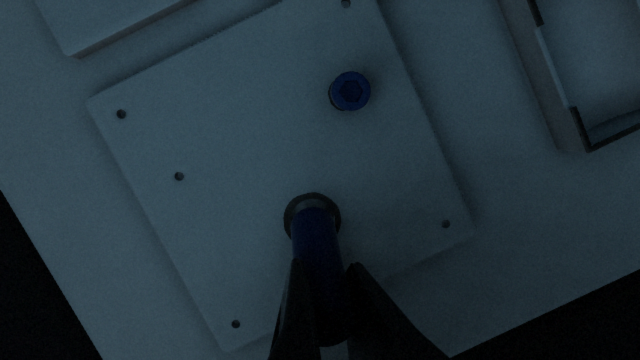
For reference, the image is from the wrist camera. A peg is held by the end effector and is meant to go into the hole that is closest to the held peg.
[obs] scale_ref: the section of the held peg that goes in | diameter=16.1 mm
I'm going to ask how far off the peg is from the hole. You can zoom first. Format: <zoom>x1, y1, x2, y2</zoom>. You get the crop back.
<zoom>230, 150, 440, 360</zoom>
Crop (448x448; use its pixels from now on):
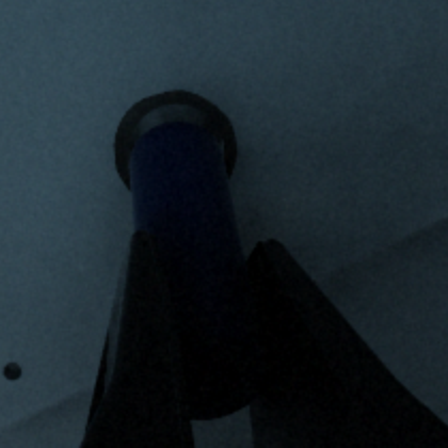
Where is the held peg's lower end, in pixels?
(175, 159)
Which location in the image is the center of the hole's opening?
(176, 151)
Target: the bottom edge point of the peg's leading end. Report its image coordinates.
(174, 197)
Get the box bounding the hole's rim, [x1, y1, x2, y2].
[128, 104, 224, 197]
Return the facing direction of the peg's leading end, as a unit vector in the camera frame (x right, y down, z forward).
[-0.10, -0.48, 0.87]
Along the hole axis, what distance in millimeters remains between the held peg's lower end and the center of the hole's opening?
Unclear from nearly end-on: probably 0 to 16 mm. A look from the side would settle it.
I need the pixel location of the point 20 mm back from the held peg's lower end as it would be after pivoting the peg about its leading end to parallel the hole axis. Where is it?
(178, 190)
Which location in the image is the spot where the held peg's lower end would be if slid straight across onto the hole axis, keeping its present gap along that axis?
(177, 159)
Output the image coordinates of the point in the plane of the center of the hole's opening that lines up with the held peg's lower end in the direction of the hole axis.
(175, 151)
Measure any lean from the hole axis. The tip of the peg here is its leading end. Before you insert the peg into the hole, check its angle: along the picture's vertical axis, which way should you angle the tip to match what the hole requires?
Down
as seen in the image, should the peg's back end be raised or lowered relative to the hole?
it should be raised.
